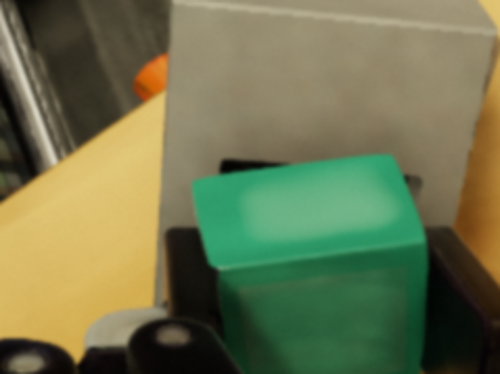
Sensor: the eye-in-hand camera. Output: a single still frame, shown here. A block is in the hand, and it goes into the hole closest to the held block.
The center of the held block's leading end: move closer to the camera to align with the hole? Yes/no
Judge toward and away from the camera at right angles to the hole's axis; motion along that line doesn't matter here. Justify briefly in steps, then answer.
Leading end at (296, 235), hole at (309, 249)
Gap along the axis ≈ 13.9 mm
Pushed straight in, it lands at (295, 201)
Its miss has a component of 48.5 px closer to the camera
Scale that way ≈ 4.46 px/mm
Offset = 48.5 / 4.46 = 10.9 mm
Final answer: no
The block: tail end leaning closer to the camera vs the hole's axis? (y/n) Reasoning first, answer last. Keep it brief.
Leading end at (296, 235)
20 mm back along its center line: (311, 314)
If it were straight, that would be at (297, 293)
The difference has a component of 23.4 px farther from the camera
At about 5.11 px/mm, that's 23.4 / 5.11 = 4.6 mm
Its tail end leans asin(4.6 / 20) = 13° that way, so its leading end points closer to the camera
Final answer: no
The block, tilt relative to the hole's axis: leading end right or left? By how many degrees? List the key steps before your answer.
Leading end at (296, 235)
20 mm back along its center line: (311, 314)
If it were straight, that would be at (297, 293)
The difference has a component of 13.2 px right
At about 6.07 px/mm, that's 13.2 / 6.07 = 2.2 mm
Its tail end leans asin(2.2 / 20) = 6° that way, so its leading end points left
Final answer: 6 degrees left
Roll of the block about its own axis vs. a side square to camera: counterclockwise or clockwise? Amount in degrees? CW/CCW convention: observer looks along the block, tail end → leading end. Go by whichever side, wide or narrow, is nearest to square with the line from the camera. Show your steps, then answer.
Across its leading end, its midline runs from (200, 246) to (391, 223)
Square to the camera, that would run from (201, 253) to (391, 216)
So it's rolled about 6° clockwise
Final answer: 6 degrees clockwise
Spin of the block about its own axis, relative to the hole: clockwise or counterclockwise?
counterclockwise
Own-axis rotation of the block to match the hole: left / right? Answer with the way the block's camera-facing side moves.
right
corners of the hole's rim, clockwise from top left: (220, 156), (423, 176), (391, 334), (205, 316)
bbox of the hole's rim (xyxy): [205, 156, 423, 334]
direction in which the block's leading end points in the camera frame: [-0.07, -0.66, 0.75]
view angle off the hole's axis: 29 degrees
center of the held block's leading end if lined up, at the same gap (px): (311, 285)
